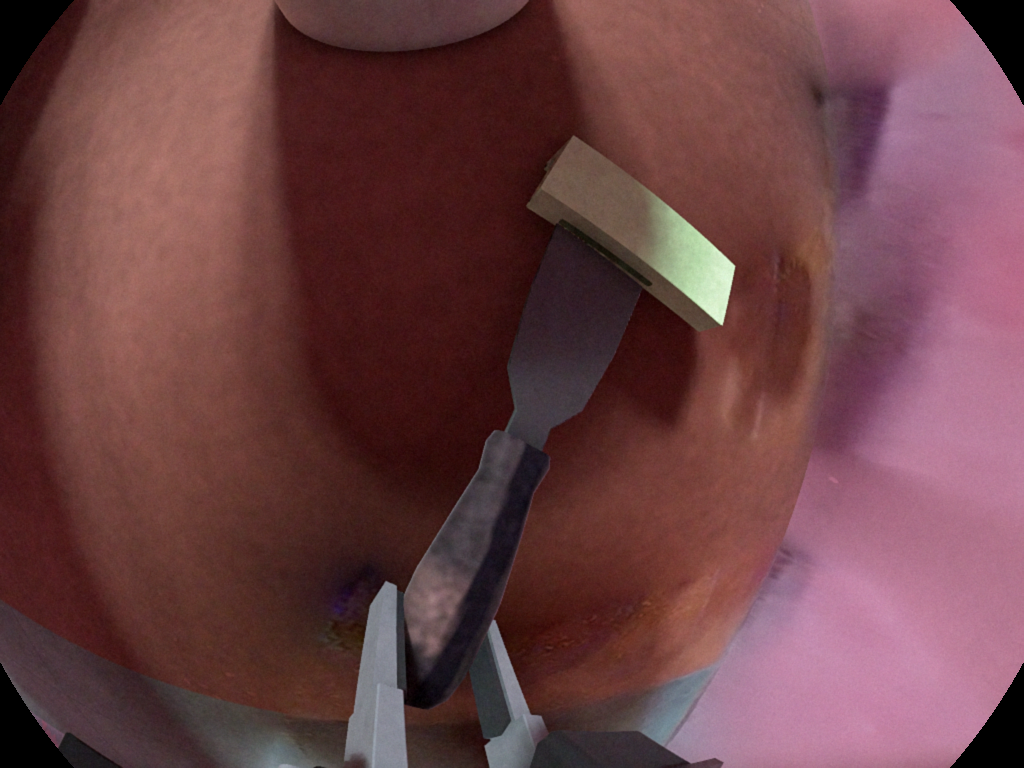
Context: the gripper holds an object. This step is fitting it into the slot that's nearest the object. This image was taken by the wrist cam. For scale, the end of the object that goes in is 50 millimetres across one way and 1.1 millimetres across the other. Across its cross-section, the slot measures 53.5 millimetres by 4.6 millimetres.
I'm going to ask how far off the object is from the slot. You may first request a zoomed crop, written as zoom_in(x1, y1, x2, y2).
zoom_in(260, 130, 780, 650)
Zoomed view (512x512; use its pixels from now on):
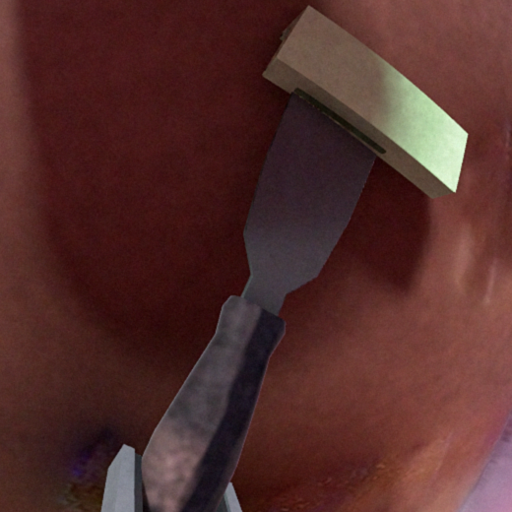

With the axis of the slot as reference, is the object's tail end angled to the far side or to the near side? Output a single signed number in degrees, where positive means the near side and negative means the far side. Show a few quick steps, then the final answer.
If it were straight, the object would be seen about 54° from end-on
It's seen about 49° from end-on
Its tail end leans 54 - 49 = 5° to the near side, so its leading end points to the far side
Answer: +5

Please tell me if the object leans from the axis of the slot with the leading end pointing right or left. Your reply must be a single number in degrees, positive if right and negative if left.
-1

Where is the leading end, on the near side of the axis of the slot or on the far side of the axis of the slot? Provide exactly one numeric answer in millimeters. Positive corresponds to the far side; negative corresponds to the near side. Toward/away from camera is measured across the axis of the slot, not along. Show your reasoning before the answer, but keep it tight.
Leading end at [336, 124], slot at [342, 121]
Gap along the axis ≈ 4.8 mm
Pushed straight in, it lands at [339, 116]
Its miss has a component of 3.7 px to the near side
Scale that way ≈ 1.27 px/mm
Offset = 3.7 / 1.27 = 2.9 mm
Answer: -2.9

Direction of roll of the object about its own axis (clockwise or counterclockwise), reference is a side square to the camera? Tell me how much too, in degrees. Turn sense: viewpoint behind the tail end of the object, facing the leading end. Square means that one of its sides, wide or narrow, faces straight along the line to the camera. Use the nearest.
clockwise, 22°
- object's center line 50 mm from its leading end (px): [299, 214]
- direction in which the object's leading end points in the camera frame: [0.40, -0.86, 0.33]
